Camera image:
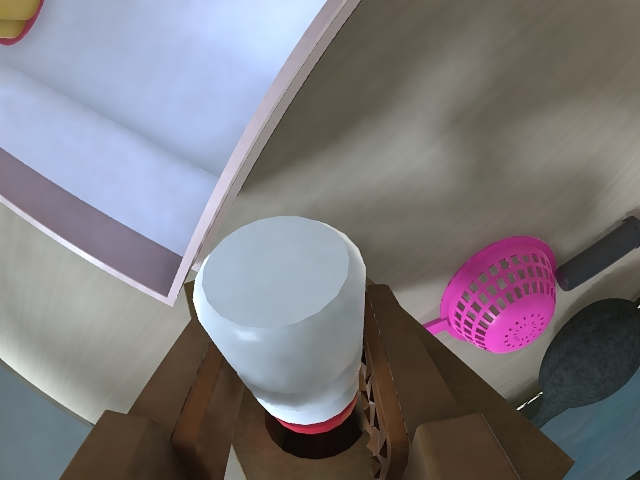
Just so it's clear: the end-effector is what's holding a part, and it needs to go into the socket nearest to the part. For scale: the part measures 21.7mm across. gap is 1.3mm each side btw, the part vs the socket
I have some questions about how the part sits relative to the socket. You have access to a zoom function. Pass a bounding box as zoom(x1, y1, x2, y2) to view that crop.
zoom(120, 100, 500, 480)
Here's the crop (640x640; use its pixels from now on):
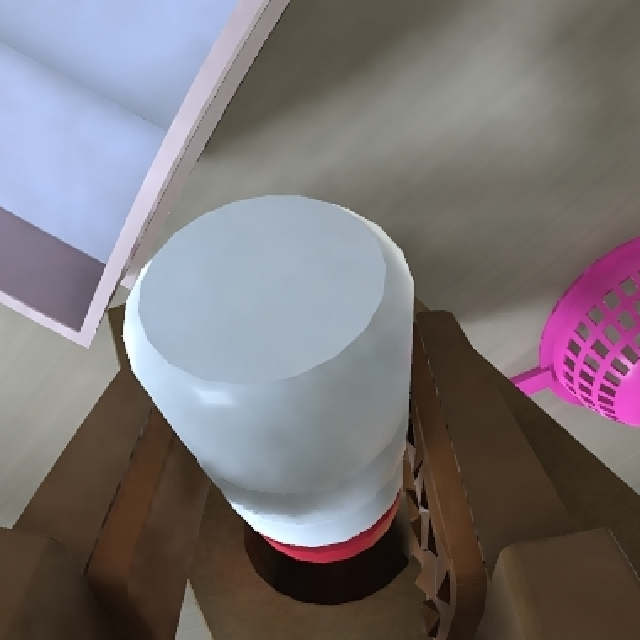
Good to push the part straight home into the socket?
No. Swing the part's tail end 2° right and 12° to the far side, pivoting on its leading end. Shift the part 3.1 mm to the near side. Then push it straight in.
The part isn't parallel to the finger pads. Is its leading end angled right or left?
right
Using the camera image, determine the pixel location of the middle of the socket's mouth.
(330, 525)
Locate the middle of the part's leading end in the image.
(323, 491)
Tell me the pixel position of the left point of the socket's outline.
(243, 539)
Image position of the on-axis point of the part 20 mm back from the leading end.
(303, 428)
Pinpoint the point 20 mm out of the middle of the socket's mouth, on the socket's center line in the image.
(312, 443)
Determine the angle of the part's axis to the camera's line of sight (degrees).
21
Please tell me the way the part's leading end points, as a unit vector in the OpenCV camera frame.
[0.09, 0.73, 0.68]
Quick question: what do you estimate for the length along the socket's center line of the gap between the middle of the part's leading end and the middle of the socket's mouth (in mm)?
4.5
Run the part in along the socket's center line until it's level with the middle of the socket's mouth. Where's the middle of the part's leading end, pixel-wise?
(326, 507)
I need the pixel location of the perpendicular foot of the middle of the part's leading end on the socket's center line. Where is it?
(326, 510)
